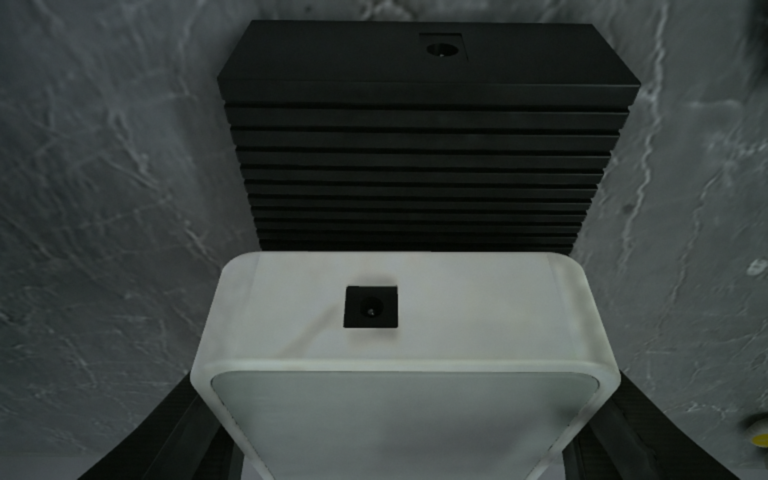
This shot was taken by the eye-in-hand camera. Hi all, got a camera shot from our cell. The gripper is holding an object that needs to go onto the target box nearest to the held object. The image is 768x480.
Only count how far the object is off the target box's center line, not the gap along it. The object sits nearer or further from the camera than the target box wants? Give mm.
Further, 7 mm.

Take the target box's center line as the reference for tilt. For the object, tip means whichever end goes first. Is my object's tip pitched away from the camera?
No.

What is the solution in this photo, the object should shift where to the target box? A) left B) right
B

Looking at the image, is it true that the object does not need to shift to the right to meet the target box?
No

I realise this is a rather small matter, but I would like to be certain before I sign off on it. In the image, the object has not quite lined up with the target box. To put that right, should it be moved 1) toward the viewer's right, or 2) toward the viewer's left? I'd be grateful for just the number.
1
